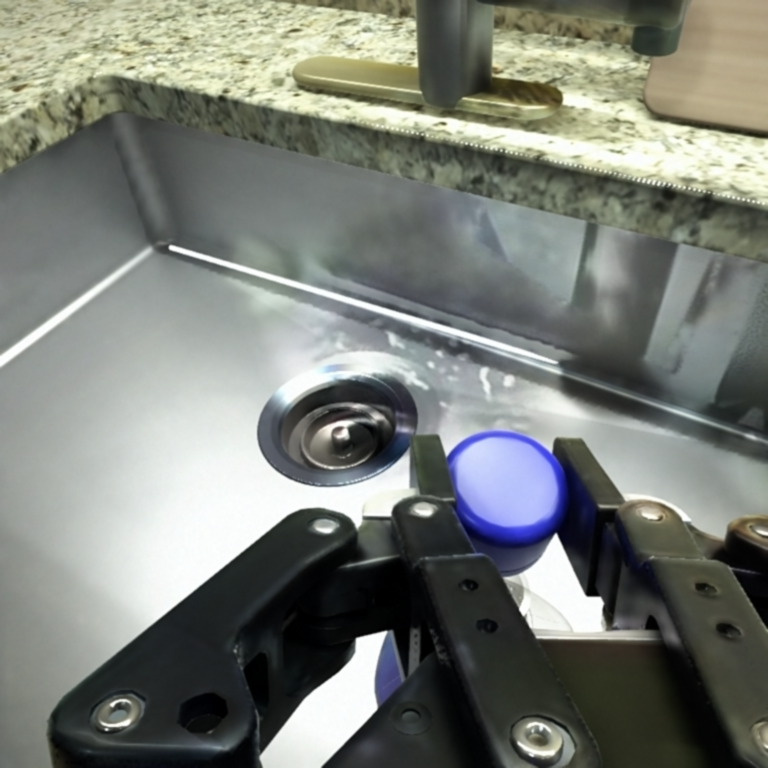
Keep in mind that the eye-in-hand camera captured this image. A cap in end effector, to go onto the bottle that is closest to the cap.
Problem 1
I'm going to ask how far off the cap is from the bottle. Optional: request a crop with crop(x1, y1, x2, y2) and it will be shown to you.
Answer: crop(410, 450, 680, 720)
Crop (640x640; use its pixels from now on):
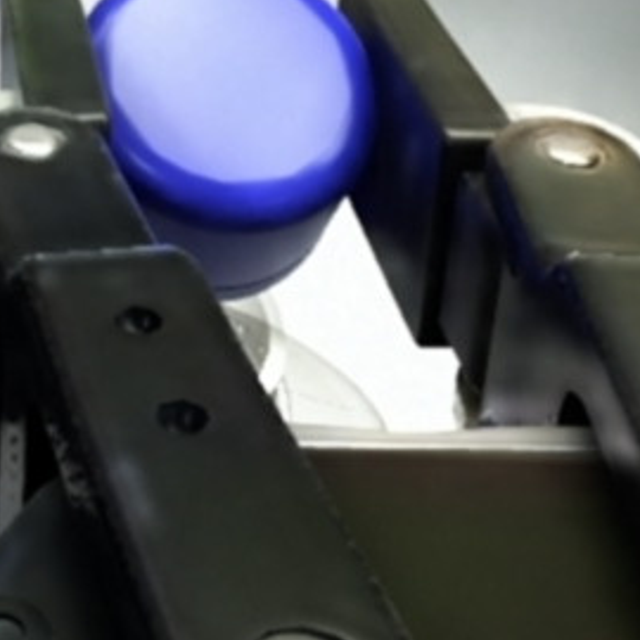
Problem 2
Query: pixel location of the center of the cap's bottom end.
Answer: (192, 168)
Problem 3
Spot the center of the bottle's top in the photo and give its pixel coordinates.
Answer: (179, 330)
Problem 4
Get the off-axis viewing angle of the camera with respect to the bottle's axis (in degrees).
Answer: 27°
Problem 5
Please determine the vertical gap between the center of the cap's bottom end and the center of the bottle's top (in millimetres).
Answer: 31.7 mm
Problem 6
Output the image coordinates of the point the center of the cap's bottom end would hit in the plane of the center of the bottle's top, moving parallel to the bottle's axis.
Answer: (182, 309)
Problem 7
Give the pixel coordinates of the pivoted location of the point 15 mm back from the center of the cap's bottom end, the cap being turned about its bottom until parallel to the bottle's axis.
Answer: (198, 88)
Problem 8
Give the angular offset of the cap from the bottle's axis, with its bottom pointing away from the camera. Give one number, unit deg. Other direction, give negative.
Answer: 7
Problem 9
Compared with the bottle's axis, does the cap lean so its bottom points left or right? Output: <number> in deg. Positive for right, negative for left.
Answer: -7
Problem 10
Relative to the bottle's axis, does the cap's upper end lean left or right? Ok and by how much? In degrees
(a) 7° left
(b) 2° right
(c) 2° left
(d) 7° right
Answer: d
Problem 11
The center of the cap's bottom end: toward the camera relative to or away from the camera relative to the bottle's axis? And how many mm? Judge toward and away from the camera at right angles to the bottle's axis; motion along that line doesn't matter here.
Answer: Away, 2.7 mm
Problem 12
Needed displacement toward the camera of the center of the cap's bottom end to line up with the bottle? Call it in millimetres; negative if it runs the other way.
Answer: 2.7
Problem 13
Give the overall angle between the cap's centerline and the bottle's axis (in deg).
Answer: 10°
